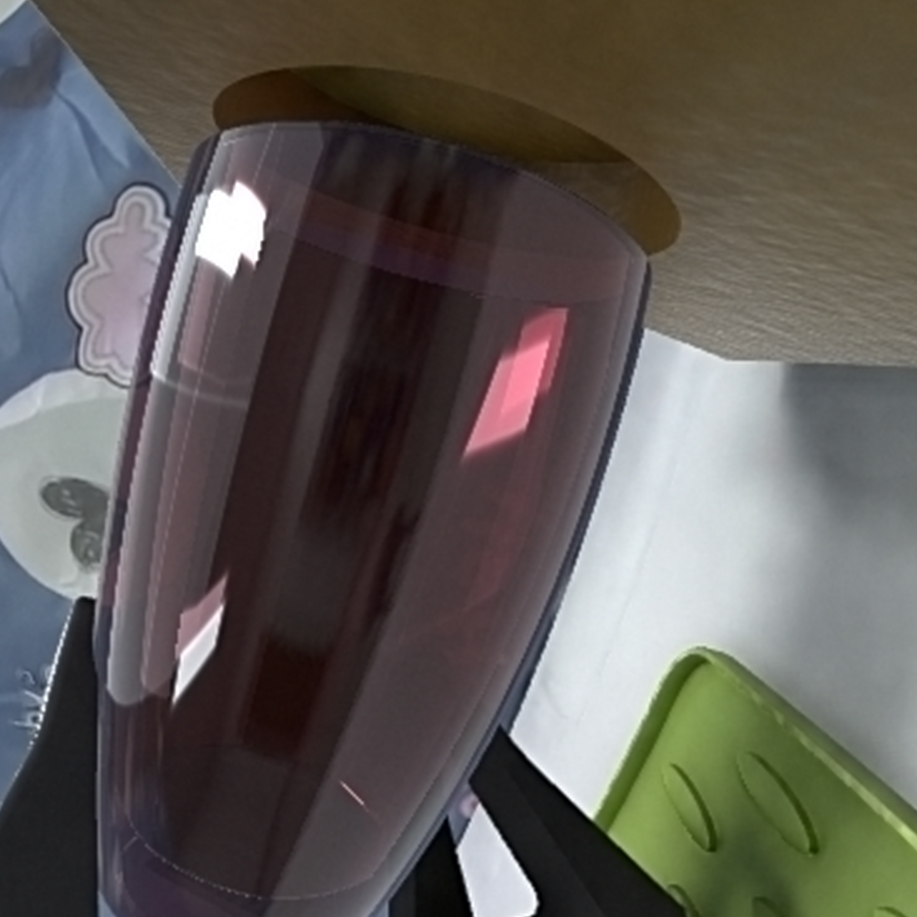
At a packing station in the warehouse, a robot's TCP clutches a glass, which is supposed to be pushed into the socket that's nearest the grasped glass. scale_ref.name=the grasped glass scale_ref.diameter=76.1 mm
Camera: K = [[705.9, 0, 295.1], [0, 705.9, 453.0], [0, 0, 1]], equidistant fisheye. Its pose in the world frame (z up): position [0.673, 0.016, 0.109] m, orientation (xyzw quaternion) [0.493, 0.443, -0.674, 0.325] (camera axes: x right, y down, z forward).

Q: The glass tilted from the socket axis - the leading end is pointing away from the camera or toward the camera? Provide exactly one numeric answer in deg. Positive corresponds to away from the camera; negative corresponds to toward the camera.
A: 3.9

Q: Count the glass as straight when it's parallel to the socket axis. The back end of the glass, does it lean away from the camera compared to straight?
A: No

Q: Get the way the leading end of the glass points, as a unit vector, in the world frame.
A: [-0.90, 0.44, 0.01]

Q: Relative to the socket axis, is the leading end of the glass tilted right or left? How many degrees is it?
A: 0.3° left

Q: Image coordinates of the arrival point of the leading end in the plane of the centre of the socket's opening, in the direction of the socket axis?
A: (432, 178)

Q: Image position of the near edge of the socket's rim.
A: (470, 85)

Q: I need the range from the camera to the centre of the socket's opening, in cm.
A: 11.9 cm

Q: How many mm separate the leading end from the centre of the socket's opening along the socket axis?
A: 9 mm

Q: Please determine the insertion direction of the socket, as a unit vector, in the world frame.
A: [-0.87, 0.50, 0.00]

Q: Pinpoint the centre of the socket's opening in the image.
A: (443, 180)

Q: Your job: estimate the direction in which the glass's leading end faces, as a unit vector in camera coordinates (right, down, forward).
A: [0.26, -0.96, -0.06]

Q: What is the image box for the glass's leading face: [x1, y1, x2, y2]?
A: [191, 119, 651, 306]

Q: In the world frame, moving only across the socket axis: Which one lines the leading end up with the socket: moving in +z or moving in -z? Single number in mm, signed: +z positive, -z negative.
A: -2

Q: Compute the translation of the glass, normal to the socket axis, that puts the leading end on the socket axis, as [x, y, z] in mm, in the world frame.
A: [0.4, 0.7, -1.9]

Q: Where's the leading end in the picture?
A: (418, 229)
